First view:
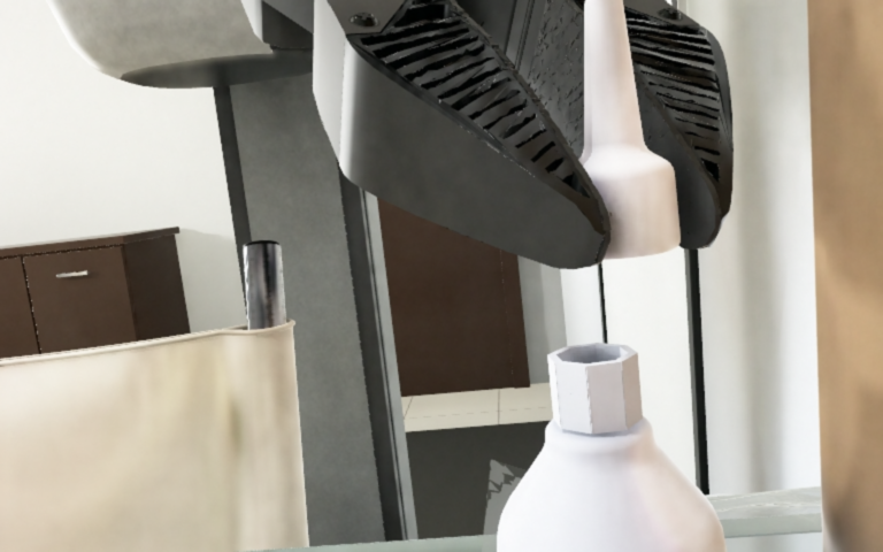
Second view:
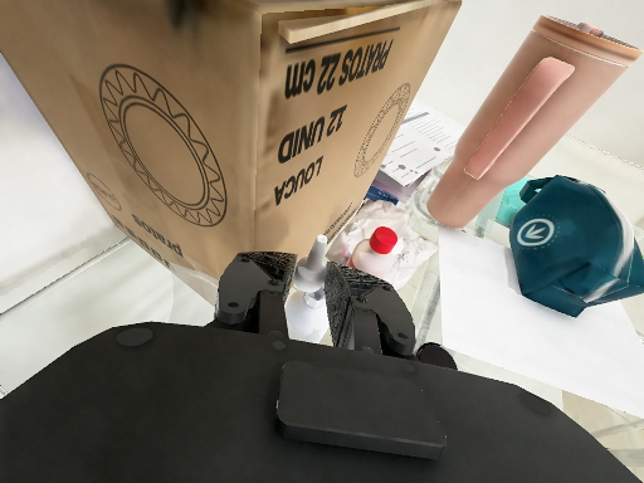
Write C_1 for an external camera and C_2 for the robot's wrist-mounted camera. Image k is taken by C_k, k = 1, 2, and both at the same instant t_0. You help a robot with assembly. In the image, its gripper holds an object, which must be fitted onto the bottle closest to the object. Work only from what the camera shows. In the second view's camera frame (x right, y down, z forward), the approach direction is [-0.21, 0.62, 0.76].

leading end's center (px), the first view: [621, 252]
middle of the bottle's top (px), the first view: [591, 353]
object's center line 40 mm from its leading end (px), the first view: [603, 10]
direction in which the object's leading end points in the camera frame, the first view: [0.11, 0.98, 0.14]
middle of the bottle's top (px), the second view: [317, 291]
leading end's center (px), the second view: [308, 279]
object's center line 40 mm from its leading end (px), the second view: [321, 240]
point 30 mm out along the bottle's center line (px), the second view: [327, 267]
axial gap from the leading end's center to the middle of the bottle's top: 15.8 mm
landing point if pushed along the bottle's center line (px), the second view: [304, 291]
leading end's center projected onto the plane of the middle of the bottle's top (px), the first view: [628, 341]
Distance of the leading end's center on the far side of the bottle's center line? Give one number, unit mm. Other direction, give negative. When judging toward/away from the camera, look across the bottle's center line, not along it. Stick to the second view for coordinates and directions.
-3.9
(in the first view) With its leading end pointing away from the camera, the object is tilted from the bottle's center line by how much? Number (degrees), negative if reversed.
0
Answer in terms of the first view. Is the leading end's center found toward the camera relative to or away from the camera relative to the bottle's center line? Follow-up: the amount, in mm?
away, 6.9 mm
